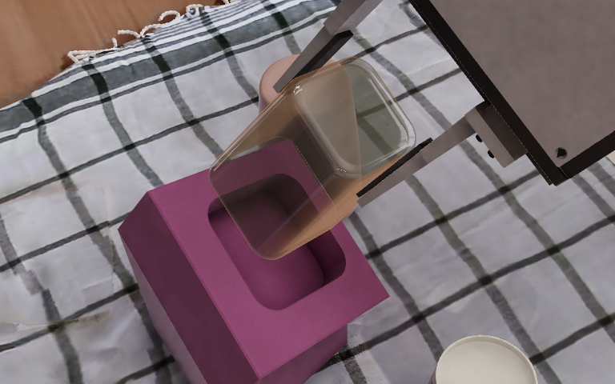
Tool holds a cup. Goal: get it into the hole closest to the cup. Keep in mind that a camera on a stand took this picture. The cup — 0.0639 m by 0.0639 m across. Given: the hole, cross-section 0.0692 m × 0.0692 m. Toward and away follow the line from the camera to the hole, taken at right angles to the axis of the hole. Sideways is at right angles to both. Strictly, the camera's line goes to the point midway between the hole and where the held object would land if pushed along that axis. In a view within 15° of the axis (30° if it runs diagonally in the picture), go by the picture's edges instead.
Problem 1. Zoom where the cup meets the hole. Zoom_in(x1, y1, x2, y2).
zoom_in(180, 10, 490, 320)
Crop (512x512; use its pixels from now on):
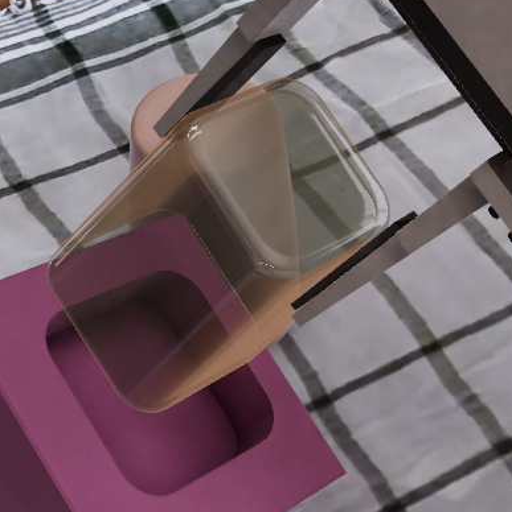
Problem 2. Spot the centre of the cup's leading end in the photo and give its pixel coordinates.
(156, 305)
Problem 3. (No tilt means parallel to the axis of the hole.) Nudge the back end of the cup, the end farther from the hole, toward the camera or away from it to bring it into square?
Away from it
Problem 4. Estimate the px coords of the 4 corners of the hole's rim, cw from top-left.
(29, 322), (182, 260), (287, 427), (143, 510)
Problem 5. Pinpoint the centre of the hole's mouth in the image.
(164, 377)
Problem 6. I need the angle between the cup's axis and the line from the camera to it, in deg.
35 degrees
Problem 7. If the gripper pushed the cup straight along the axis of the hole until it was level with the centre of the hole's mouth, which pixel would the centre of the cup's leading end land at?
(151, 310)
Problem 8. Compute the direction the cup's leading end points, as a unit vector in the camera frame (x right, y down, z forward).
[-0.44, 0.41, 0.80]
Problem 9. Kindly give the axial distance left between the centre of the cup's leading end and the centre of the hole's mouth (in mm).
3.8 mm
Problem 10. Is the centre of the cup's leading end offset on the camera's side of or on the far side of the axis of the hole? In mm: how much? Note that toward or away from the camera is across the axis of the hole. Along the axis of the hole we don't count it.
far side, 15.6 mm
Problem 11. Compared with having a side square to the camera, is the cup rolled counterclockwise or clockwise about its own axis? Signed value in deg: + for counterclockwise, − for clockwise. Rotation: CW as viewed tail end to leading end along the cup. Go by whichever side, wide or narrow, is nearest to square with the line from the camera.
-15
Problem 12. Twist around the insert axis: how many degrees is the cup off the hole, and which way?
2°, counterclockwise
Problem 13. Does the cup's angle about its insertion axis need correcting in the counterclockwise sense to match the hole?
No.
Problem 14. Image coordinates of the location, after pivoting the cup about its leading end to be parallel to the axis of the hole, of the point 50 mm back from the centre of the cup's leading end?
(234, 231)
